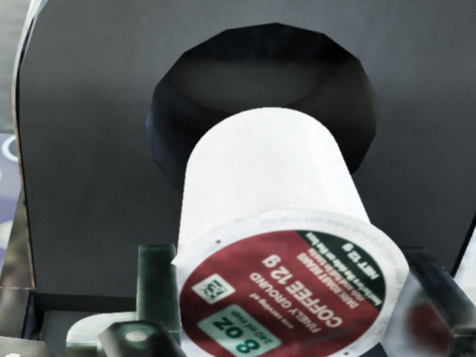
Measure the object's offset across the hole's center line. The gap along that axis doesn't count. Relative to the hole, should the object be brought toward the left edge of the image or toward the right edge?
It should be brought toward the right edge.
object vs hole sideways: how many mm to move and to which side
0.6 mm, right
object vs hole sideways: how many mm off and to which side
0.6 mm, left
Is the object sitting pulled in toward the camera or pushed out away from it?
Pushed out away from the camera, 4.2 mm.
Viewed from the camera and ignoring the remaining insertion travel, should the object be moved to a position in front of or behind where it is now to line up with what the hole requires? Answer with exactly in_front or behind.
in_front
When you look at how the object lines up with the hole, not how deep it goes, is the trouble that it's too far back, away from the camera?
Yes
